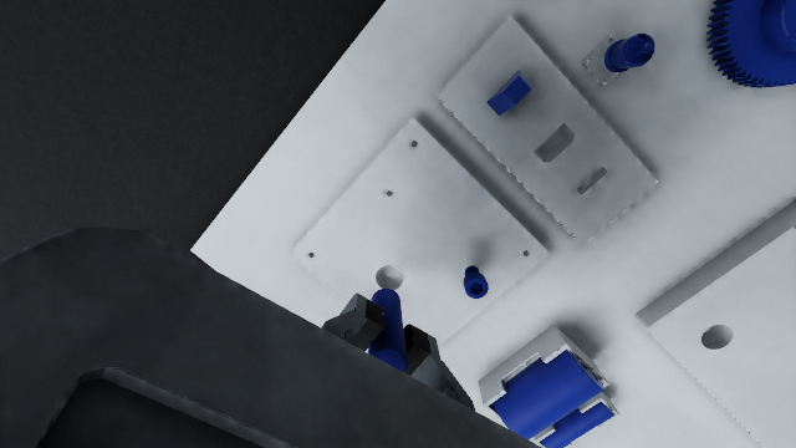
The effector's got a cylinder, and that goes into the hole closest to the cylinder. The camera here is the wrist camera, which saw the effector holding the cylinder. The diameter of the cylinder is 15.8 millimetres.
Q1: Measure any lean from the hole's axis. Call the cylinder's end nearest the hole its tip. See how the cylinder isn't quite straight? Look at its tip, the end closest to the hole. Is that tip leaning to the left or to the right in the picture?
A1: Left
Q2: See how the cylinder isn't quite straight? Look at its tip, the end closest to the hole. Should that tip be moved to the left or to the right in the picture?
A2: Right
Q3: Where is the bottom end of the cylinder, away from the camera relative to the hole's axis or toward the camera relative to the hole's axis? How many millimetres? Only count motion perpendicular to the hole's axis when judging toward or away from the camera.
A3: away, 0.9 mm
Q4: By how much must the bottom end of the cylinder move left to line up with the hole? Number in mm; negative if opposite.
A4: +0.5
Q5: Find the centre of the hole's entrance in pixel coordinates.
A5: (389, 278)
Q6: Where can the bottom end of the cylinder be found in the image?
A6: (385, 301)
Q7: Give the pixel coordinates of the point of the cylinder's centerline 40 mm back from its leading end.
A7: (386, 350)
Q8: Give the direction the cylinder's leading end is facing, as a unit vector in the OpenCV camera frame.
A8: [-0.05, -0.30, 0.95]
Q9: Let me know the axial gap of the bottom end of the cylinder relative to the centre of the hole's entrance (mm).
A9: 25.5 mm
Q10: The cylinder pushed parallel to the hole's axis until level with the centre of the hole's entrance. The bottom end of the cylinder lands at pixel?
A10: (389, 279)
